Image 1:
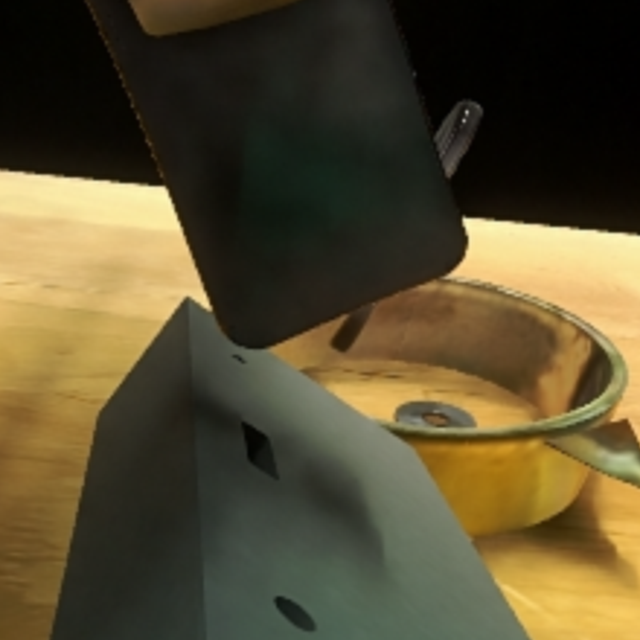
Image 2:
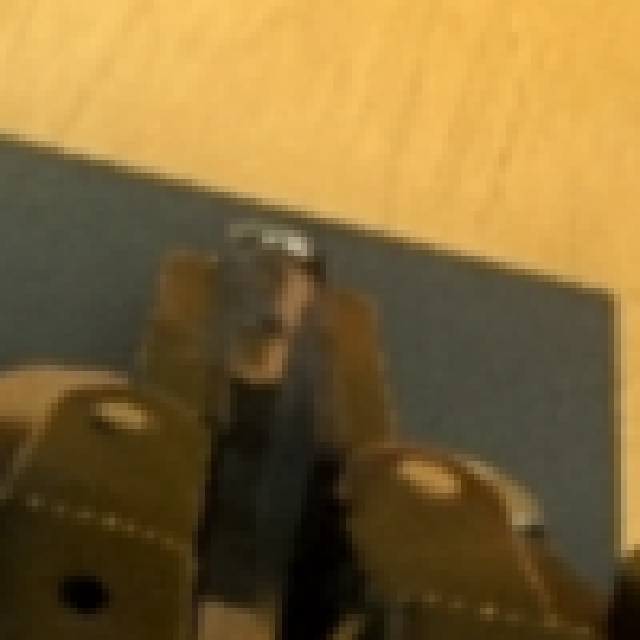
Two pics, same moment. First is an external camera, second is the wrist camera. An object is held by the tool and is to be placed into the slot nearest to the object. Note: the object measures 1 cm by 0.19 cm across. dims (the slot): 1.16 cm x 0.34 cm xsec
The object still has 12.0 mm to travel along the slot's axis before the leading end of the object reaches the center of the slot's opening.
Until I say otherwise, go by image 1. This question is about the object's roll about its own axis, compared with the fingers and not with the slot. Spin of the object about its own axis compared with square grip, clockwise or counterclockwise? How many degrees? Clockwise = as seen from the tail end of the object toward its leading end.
clockwise, 10°
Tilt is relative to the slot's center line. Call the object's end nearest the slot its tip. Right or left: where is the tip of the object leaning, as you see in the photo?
right
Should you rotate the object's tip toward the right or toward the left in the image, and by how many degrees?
Toward the left, 7°
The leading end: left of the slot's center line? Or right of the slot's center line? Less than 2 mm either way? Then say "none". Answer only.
none
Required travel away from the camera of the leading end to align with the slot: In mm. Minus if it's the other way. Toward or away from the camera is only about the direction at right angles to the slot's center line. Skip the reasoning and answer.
0
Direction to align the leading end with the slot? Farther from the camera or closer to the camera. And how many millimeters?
0 mm
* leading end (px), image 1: (334, 345)
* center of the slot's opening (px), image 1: (259, 448)
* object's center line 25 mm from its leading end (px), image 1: (467, 111)
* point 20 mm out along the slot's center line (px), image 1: (387, 278)
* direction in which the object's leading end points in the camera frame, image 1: [-0.49, 0.87, 0.07]
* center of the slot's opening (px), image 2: (217, 431)
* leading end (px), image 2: (237, 368)
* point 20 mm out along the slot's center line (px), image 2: (251, 319)
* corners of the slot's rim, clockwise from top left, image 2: (167, 403), (272, 431), (267, 459), (161, 431)
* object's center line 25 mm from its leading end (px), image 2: (282, 242)
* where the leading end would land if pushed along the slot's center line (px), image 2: (217, 433)
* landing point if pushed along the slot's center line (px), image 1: (257, 448)
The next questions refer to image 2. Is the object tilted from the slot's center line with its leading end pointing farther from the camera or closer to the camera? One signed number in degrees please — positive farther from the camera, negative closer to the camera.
7
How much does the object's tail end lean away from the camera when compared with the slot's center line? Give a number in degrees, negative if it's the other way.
-7
